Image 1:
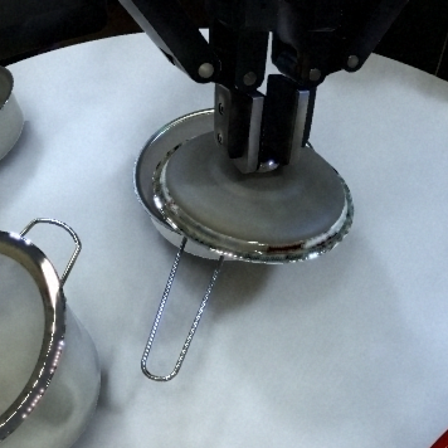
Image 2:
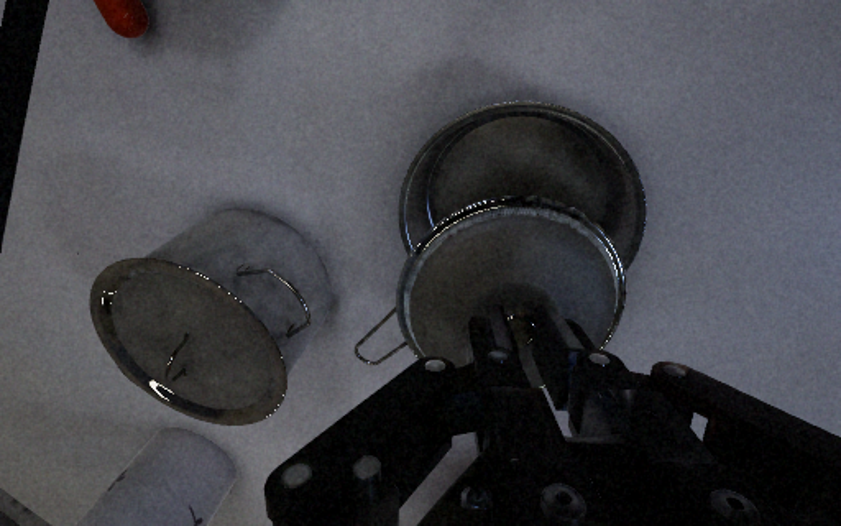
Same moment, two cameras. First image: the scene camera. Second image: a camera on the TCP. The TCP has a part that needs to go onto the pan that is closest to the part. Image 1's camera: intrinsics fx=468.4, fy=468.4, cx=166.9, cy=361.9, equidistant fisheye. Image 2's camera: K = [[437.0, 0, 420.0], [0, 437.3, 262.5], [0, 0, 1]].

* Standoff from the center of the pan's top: 13 mm
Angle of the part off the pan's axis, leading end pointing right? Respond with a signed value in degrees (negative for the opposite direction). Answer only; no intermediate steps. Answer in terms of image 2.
-11.5
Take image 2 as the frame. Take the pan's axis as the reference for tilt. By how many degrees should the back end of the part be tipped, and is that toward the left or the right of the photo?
11.5°, toward the left.
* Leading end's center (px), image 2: [508, 305]
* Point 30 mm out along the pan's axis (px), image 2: [510, 263]
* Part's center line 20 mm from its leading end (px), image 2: [517, 332]
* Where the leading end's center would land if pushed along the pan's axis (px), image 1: [254, 204]
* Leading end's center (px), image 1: [255, 187]
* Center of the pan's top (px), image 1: [226, 165]
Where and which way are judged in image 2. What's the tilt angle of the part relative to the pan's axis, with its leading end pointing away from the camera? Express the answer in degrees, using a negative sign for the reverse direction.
5.4
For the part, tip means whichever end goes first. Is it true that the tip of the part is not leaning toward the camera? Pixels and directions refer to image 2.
Yes
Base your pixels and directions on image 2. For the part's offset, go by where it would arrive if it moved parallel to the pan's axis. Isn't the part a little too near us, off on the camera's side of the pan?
No
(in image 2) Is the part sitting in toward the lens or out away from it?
out
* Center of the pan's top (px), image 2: [513, 226]
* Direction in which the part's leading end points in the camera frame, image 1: [-0.01, 0.48, 0.88]
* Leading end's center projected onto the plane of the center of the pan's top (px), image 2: [510, 287]
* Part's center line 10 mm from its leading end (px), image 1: [258, 170]
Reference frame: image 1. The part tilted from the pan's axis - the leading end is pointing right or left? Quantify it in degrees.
Left, 8.0 degrees
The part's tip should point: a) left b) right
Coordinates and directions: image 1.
b
